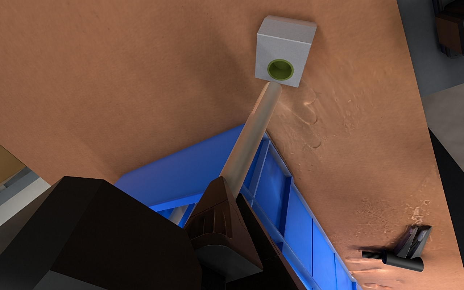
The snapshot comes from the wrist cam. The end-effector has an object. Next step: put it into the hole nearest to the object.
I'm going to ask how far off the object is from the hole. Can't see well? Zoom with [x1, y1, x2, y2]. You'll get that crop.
[210, 20, 320, 130]
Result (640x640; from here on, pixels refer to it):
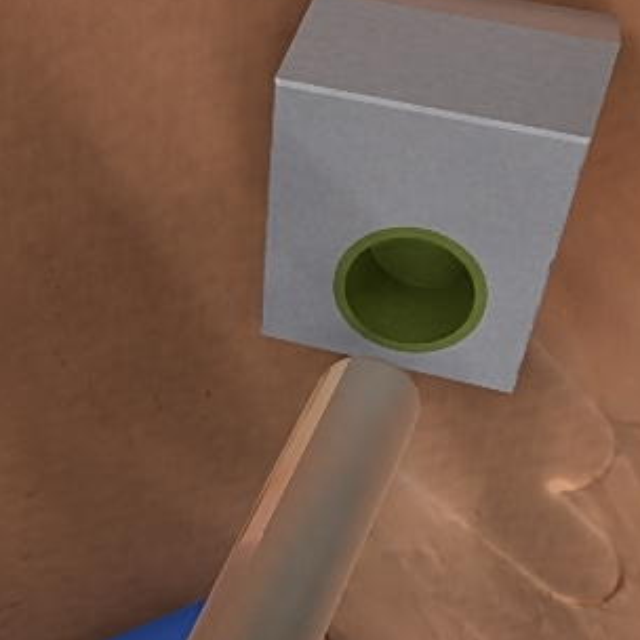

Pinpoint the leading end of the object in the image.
(370, 394)

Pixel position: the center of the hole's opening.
(408, 293)

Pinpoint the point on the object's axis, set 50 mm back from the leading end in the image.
(273, 604)

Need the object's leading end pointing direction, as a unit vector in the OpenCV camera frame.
[0.39, -0.77, 0.50]

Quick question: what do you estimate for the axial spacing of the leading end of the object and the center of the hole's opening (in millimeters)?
23.4 mm

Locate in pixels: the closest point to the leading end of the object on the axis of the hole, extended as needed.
(373, 387)

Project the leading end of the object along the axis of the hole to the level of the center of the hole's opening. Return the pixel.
(405, 300)

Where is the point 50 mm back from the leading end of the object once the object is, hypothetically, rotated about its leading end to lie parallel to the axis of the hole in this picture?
(283, 627)

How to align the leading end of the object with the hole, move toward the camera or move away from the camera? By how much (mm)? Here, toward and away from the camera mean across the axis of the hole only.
toward, 1.8 mm

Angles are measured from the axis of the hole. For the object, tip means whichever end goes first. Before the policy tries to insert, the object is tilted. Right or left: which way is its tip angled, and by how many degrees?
Right, 3 degrees

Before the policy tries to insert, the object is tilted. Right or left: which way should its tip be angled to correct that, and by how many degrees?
Left, 3 degrees

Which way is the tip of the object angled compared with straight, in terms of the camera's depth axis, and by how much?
Away from the camera, 5°

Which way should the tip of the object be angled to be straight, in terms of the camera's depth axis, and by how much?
Toward the camera, 5°

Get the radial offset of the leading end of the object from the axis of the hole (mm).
1.8 mm
